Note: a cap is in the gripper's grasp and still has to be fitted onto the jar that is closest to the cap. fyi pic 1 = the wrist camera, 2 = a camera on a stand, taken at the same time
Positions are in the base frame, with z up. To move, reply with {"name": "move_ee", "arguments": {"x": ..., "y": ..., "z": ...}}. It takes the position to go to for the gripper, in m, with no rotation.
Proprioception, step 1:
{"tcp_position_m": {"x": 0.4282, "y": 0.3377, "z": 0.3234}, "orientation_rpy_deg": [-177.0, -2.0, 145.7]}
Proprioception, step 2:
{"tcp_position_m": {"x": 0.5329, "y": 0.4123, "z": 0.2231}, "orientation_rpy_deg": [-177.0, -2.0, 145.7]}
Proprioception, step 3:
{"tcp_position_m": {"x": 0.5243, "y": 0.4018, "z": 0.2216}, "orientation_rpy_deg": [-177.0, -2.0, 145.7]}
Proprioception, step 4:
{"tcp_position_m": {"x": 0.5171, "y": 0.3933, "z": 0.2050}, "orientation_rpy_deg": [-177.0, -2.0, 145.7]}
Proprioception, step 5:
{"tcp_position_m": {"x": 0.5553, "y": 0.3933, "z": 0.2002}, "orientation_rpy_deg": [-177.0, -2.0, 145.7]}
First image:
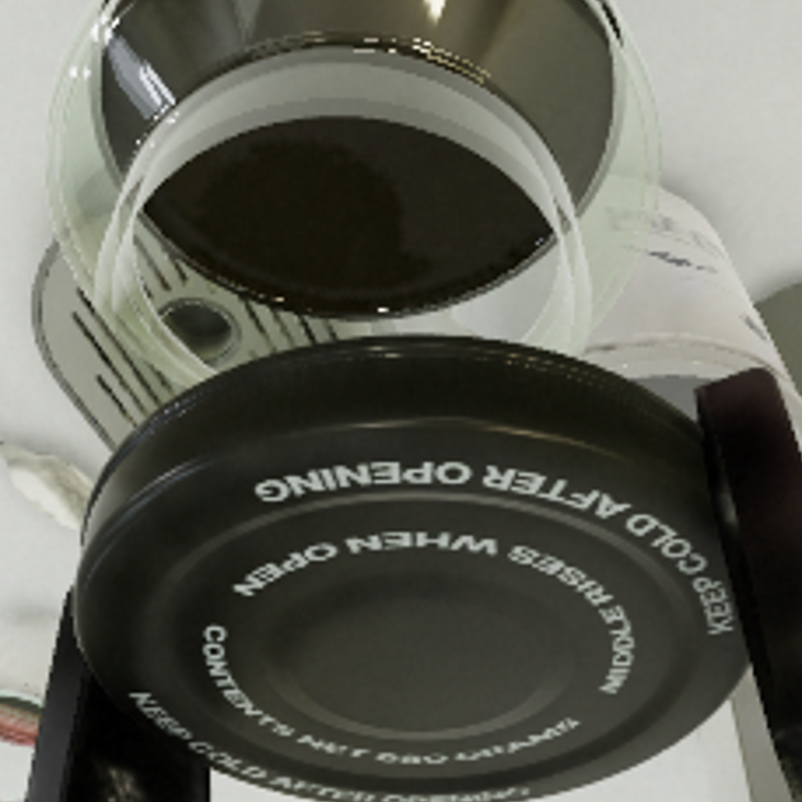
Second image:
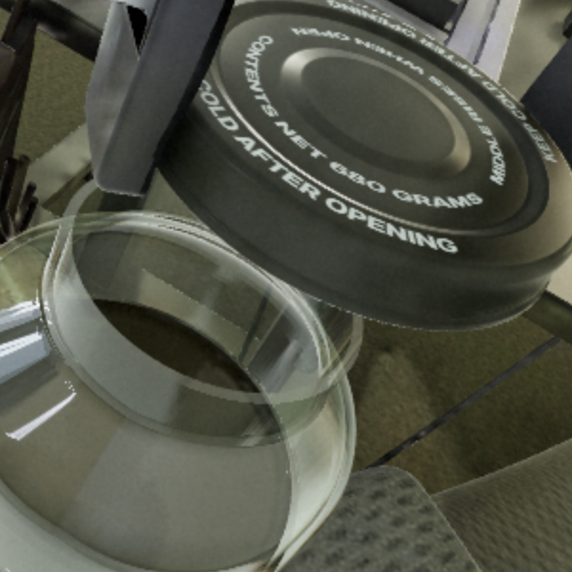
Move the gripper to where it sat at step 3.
{"name": "move_ee", "arguments": {"x": 0.5243, "y": 0.4018, "z": 0.2216}}

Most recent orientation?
[-177.0, -2.0, 145.7]

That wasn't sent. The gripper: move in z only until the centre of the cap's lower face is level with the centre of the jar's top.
{"name": "move_ee", "arguments": {"x": 0.5553, "y": 0.3933, "z": 0.1649}}
